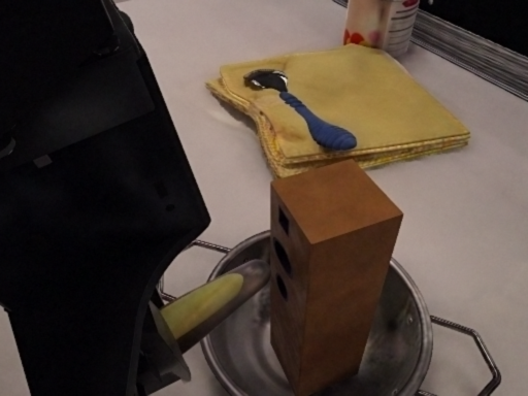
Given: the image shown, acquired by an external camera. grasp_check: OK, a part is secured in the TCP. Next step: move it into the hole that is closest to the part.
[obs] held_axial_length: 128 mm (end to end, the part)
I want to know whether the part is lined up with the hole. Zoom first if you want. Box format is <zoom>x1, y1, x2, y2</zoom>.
<zoom>160, 190, 350, 380</zoom>
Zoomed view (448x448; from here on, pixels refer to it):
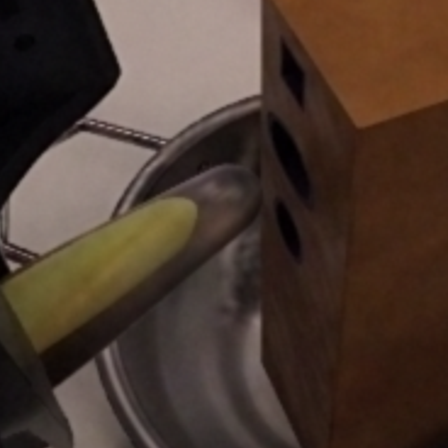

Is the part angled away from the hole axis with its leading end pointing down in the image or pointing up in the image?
up

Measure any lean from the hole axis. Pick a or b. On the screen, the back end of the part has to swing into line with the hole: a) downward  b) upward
b

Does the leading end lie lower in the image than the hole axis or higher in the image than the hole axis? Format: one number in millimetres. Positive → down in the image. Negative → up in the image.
1.3

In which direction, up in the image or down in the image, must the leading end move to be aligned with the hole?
up

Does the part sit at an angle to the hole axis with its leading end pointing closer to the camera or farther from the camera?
closer

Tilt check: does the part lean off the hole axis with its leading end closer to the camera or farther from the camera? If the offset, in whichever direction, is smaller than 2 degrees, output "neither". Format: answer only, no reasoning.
closer

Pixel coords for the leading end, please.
(259, 178)

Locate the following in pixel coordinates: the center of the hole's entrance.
(290, 158)

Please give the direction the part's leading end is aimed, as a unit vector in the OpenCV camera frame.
[0.85, -0.53, 0.02]

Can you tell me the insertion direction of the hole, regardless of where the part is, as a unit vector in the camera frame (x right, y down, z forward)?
[0.92, -0.27, 0.28]

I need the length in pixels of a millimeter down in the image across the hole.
7.0

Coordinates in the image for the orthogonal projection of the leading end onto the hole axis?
(259, 168)

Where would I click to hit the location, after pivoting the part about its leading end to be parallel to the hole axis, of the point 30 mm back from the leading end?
(56, 246)

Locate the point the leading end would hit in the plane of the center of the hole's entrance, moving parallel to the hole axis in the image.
(290, 168)
